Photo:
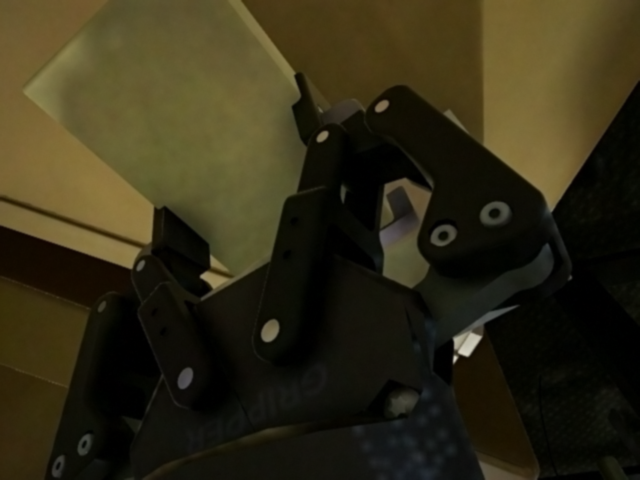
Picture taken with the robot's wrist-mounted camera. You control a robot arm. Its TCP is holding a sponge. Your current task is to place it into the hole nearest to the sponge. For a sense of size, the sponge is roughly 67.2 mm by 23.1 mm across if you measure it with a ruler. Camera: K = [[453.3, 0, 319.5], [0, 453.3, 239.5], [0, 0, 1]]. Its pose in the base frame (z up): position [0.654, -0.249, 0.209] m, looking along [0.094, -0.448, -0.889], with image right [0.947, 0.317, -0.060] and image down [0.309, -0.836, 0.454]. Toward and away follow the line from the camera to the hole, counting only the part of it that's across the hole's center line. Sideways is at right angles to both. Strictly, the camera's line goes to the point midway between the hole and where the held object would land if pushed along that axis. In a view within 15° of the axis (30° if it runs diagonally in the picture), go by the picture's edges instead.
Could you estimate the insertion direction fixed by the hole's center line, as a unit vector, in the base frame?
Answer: [0.79, -0.54, -0.29]
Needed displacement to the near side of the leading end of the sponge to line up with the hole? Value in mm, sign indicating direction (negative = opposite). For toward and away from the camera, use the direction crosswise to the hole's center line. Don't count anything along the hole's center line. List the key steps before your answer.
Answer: Leading end at (324, 247), hole at (339, 248)
Gap along the axis ≈ 5.5 mm
Pushed straight in, it lands at (331, 254)
Its miss has a component of 2.4 px to the far side
Scale that way ≈ 1.41 px/mm
Offset = 2.4 / 1.41 = 1.7 mm
Final answer: 1.7
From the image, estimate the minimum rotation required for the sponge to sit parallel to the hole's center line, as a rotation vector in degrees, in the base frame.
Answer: [3, 4, 1]
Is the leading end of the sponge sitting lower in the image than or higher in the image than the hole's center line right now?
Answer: lower
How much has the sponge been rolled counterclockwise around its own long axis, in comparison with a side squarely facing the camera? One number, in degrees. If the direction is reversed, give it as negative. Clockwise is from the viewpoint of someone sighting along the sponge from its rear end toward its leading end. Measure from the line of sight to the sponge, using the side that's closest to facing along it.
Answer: -21
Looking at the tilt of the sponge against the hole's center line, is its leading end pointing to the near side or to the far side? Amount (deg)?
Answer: near side, 5°
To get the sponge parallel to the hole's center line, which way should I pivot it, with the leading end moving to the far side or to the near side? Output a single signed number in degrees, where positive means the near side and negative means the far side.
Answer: -5
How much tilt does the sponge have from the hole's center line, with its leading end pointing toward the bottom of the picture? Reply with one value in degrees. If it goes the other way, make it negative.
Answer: 3
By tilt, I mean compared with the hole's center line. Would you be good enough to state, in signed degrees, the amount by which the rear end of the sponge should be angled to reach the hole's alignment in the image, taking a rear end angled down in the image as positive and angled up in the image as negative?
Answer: +3°
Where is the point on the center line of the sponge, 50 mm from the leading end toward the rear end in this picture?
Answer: (246, 164)
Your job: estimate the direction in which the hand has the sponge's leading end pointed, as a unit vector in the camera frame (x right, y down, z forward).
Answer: [0.59, 0.63, 0.51]
